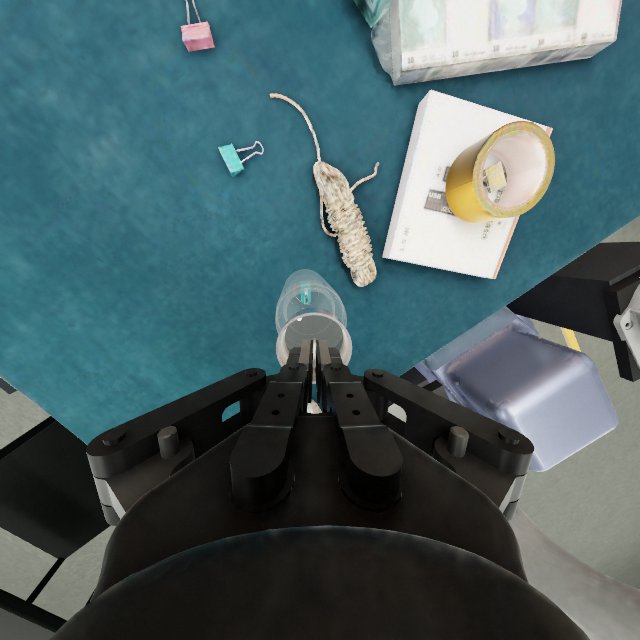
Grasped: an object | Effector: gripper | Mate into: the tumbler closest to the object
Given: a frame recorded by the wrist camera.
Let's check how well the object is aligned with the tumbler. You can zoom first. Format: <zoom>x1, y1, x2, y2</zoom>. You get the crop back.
<zoom>250, 240, 390, 380</zoom>
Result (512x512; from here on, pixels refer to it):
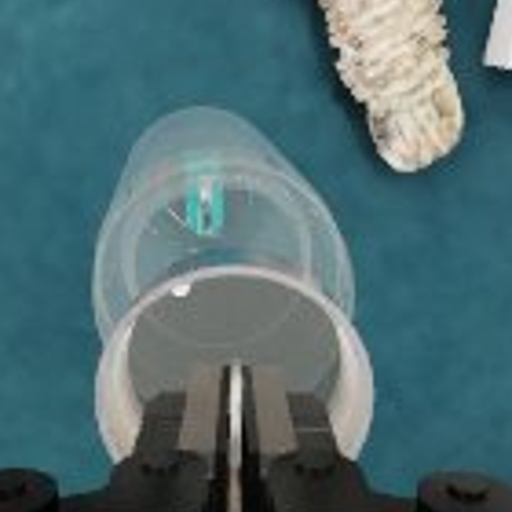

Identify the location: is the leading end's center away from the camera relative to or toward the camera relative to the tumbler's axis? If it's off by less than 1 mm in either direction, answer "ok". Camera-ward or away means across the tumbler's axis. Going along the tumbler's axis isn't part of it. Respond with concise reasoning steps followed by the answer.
Leading end at [234, 360], tumbler at [226, 302]
Gap along the axis ≈ 30.1 mm
Pushed straight in, it lands at [226, 317]
Its miss has a component of 14.2 px away from the camera
Scale that way ≈ 4.06 px/mm
Offset = 14.2 / 4.06 = 3.5 mm
Answer: Away

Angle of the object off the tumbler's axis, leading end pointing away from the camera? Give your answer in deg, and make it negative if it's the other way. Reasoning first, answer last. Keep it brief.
If it were straight, the object would be seen about 20° from end-on
It's seen about 20° from end-on
Its back end leans 20 - 20 = 0°
Answer: 0

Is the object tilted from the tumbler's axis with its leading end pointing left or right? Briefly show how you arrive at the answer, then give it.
Leading end at [234, 360]
30 mm back along its center line: [235, 419]
If it were straight, that would be at [246, 420]
The difference has a component of 10.6 px left
At about 5.83 px/mm, that's 10.6 / 5.83 = 1.8 mm
Its back end leans asin(1.8 / 30) = 3° that way, so its leading end points right
Answer: Right

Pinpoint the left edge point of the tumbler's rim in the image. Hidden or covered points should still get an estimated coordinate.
[111, 325]

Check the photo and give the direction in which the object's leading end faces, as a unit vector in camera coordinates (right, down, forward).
[-0.03, -0.26, 0.96]
